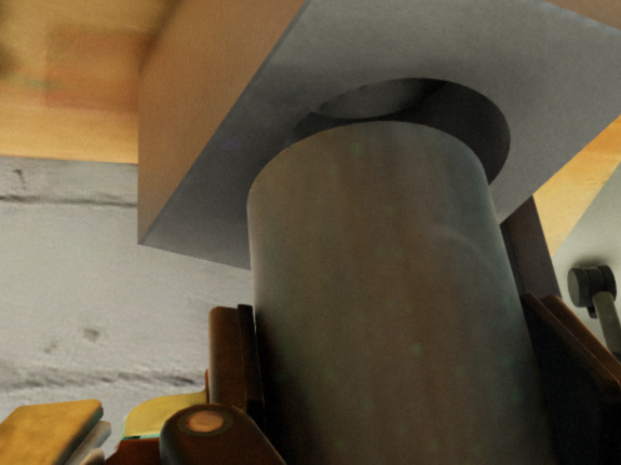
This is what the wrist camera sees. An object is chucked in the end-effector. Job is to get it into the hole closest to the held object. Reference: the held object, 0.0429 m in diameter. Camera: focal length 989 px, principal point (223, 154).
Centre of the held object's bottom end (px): (365, 199)
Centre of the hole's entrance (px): (393, 160)
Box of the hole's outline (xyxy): [277, 78, 509, 229]
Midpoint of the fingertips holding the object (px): (380, 344)
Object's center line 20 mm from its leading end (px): (381, 293)
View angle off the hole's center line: 51°
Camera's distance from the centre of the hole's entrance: 19.5 cm
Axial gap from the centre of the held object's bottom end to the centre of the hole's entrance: 1.35 cm
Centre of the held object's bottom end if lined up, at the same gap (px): (405, 216)
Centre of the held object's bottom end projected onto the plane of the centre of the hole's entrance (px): (354, 143)
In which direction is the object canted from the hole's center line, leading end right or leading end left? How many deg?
1° right
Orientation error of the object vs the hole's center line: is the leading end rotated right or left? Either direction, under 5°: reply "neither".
neither
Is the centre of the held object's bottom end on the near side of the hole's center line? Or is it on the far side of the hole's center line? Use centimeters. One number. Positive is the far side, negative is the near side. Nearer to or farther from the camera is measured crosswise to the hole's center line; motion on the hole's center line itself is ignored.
-0.73
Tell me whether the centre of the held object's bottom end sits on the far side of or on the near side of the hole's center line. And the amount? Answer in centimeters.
0.73 cm to the near side
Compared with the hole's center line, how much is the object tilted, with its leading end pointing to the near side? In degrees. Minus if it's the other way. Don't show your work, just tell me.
1
